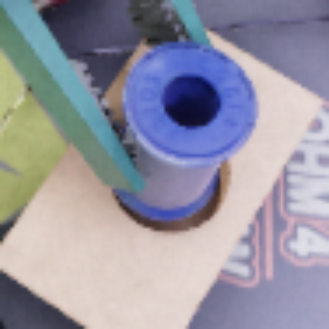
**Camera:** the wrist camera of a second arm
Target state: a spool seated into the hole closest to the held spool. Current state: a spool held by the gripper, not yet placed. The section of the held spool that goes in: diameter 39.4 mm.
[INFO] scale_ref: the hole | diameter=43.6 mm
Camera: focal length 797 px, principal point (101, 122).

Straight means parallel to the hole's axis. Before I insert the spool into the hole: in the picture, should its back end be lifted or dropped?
Dropped

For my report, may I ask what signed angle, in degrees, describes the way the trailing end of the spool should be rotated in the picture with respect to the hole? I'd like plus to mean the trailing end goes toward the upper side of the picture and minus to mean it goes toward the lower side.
-9°

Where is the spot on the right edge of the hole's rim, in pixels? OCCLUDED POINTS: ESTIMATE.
(230, 171)

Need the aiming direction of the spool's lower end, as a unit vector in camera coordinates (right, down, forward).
[-0.09, 0.41, 0.91]

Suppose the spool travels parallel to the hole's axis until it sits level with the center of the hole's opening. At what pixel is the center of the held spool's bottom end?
(162, 169)

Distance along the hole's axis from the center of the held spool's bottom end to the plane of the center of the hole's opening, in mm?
Unclear when looking along the axis: probably 0 to 20 mm. A side view would settle it.

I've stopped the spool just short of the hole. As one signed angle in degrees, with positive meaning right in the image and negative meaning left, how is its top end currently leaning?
5°

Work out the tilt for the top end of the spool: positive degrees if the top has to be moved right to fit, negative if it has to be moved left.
-5°

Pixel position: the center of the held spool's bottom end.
(163, 167)

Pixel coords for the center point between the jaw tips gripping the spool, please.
(170, 142)

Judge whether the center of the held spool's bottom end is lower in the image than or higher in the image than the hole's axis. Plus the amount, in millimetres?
higher, 0.7 mm

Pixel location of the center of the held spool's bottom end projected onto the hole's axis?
(170, 169)

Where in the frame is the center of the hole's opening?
(169, 171)

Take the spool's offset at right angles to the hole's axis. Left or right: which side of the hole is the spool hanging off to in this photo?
left

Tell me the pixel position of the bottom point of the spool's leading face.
(165, 221)

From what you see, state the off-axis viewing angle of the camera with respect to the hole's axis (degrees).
13 degrees
